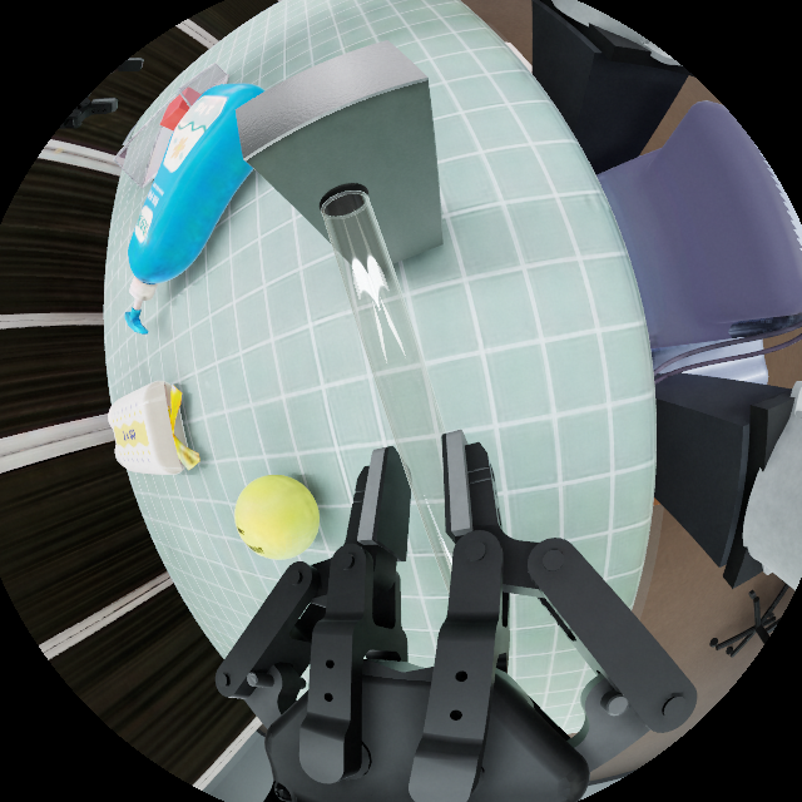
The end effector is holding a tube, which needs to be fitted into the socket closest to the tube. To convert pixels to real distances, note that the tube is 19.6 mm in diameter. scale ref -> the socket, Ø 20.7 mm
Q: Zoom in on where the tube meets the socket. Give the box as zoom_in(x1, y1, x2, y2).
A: zoom_in(240, 130, 500, 390)
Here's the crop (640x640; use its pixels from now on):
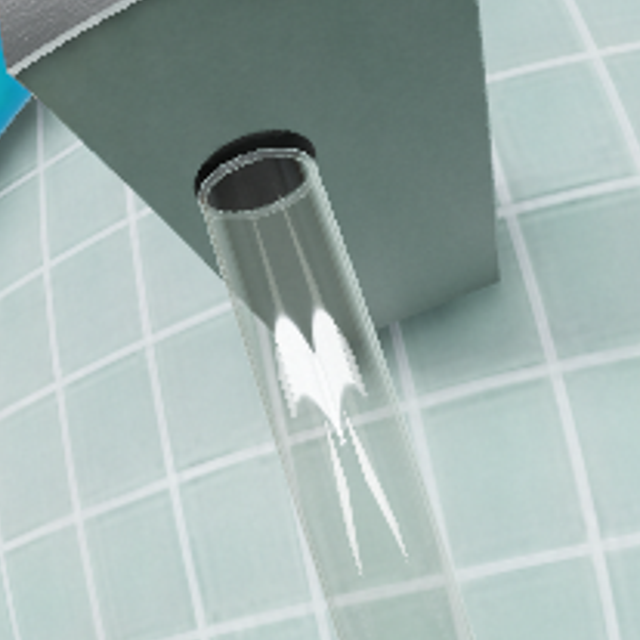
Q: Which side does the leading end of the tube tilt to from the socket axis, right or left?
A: Right
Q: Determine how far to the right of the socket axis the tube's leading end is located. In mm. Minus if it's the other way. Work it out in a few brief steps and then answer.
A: Leading end at [257, 182], socket at [255, 173]
Gap along the axis ≈ 3.3 mm
Pushed straight in, it lands at [251, 168]
Its miss has a component of 2.1 px left
Scale that way ≈ 6.25 px/mm
Offset = 2.1 / 6.25 = 0.3 mm
So: -0.3
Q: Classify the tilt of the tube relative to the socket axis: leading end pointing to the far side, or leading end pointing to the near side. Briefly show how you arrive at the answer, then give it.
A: If it were straight, the tube would be seen about 53° from end-on
It's seen about 58° from end-on
Its rear end leans 58 - 53 = 5° to the far side, so its leading end points to the near side
So: Near side
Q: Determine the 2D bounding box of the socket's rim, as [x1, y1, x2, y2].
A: [193, 130, 316, 212]
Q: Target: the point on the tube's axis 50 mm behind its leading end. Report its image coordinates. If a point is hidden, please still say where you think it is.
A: [351, 466]
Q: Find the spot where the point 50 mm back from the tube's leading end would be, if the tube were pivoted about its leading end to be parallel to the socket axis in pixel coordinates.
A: [367, 454]
